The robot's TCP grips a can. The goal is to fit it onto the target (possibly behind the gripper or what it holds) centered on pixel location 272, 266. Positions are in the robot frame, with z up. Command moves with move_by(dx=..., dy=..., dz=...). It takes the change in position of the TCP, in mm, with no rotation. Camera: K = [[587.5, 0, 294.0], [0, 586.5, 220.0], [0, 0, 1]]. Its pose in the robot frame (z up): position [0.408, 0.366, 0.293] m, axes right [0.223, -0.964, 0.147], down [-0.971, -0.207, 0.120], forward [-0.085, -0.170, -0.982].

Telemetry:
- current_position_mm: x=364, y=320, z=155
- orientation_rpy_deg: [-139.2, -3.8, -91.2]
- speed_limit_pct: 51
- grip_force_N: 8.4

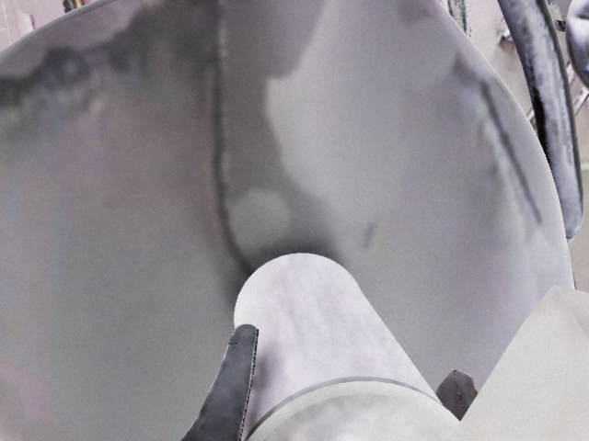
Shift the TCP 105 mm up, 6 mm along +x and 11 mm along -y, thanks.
move_by(dx=6, dy=-11, dz=105)

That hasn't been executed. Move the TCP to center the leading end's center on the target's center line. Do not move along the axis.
move_by(dx=15, dy=13, dz=0)
